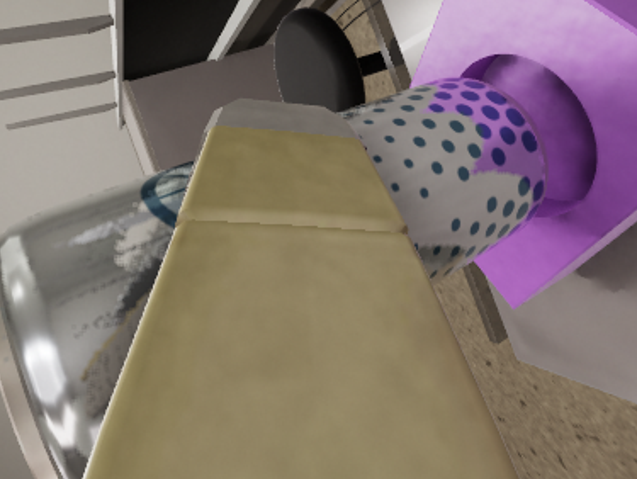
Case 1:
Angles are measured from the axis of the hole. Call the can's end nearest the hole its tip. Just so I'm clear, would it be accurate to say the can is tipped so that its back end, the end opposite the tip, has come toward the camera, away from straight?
Yes
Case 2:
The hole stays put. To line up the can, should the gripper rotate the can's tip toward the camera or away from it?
Rotate the tip 6.1° toward the camera.
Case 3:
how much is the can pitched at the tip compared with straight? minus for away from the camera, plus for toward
-6.1°
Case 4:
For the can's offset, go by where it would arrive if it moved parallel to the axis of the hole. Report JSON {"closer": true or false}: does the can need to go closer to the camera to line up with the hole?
{"closer": true}
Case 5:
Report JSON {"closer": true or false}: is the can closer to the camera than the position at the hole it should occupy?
{"closer": false}
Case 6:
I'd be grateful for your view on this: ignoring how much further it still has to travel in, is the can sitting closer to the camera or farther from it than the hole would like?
farther
